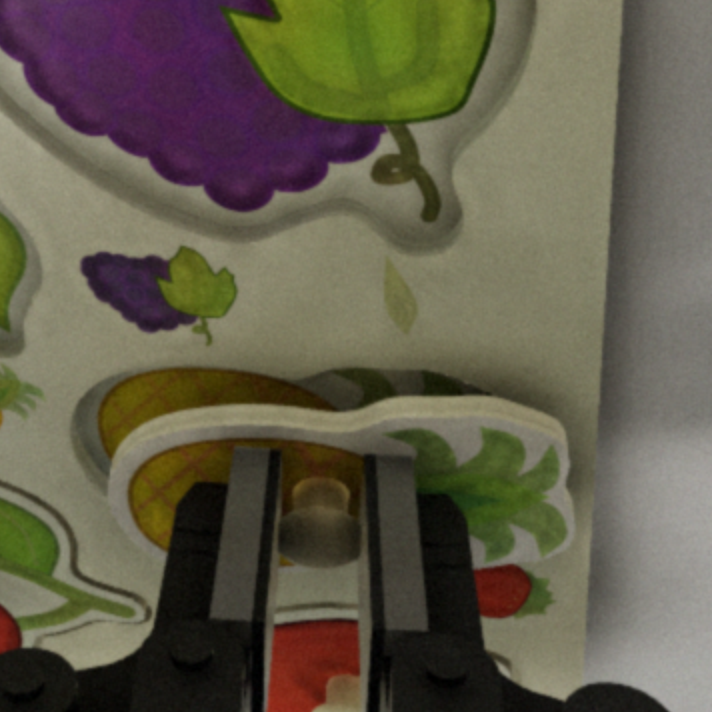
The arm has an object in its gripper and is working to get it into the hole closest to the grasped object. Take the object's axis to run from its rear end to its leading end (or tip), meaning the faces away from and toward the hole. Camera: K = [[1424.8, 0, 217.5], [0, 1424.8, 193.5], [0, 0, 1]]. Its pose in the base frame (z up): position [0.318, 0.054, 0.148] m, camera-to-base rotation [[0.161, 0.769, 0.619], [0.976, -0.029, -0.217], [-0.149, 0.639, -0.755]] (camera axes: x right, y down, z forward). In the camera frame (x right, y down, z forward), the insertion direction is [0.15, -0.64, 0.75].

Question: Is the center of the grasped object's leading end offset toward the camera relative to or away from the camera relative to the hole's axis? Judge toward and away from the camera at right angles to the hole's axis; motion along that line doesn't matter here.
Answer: toward
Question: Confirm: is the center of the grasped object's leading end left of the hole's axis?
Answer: no
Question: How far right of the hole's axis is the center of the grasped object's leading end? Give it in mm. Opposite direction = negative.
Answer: 7.5
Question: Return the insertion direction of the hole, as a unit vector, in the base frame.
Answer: [0.00, 0.00, -1.00]
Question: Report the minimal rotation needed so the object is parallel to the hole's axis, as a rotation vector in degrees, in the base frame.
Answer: [4, -3, 0]
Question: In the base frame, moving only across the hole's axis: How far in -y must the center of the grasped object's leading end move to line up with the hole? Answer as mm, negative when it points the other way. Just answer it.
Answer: 8.0
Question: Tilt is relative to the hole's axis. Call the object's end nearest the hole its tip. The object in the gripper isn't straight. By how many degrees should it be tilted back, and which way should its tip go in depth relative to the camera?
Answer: 2°, tip away from the camera
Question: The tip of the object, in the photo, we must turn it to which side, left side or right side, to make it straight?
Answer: right
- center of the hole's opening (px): (290, 452)
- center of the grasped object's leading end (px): (337, 484)
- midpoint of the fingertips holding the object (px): (319, 535)
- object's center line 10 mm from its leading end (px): (336, 542)
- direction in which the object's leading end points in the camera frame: [0.08, -0.67, 0.74]
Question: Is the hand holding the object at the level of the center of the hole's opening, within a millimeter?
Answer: no
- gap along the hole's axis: 7.3 mm
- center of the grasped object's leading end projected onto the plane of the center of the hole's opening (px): (341, 446)
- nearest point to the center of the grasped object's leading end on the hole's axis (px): (285, 490)
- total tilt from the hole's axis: 4°
